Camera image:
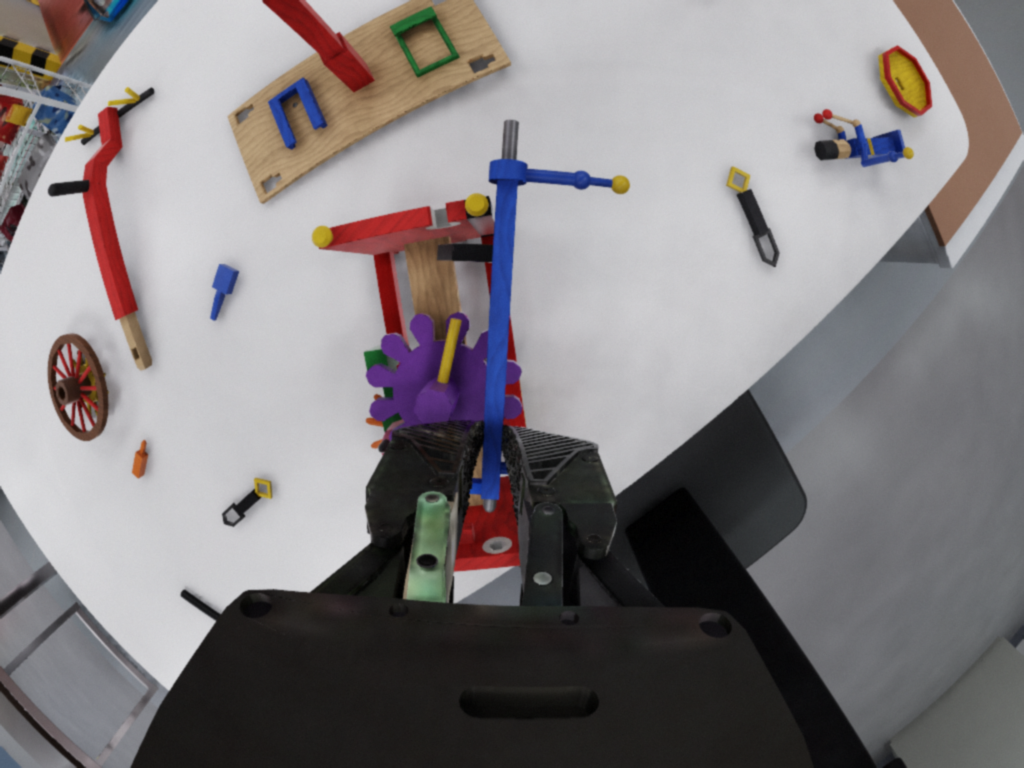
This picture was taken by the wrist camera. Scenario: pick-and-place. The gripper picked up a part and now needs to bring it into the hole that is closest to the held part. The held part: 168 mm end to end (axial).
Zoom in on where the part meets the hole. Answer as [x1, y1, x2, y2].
[410, 430, 570, 590]
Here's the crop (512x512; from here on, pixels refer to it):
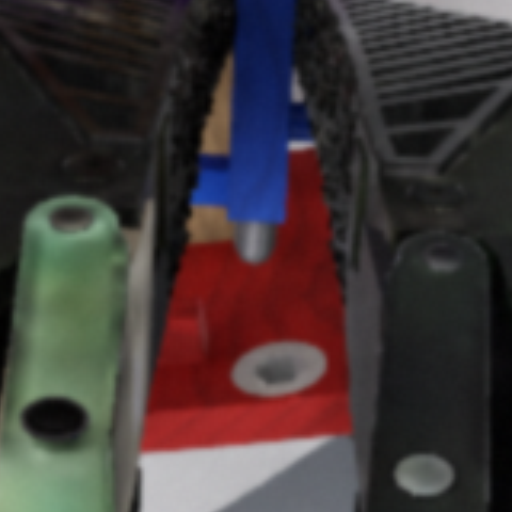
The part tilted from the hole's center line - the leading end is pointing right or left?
Left
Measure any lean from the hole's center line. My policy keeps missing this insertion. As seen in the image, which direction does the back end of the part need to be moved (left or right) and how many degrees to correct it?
Left, 11 degrees
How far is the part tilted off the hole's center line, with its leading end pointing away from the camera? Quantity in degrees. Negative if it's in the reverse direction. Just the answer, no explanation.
2
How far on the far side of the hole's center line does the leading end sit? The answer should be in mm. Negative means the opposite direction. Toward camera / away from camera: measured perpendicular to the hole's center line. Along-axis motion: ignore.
-8.6
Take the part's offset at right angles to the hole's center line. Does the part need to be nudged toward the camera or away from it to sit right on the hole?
Away from it
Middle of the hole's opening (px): (279,369)
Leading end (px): (254,257)
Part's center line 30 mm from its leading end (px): (263,66)
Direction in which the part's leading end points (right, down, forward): [-0.06, 0.97, 0.25]
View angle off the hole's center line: 56 degrees
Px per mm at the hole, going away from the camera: 3.5
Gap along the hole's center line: 25.7 mm
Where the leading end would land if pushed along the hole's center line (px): (281,400)
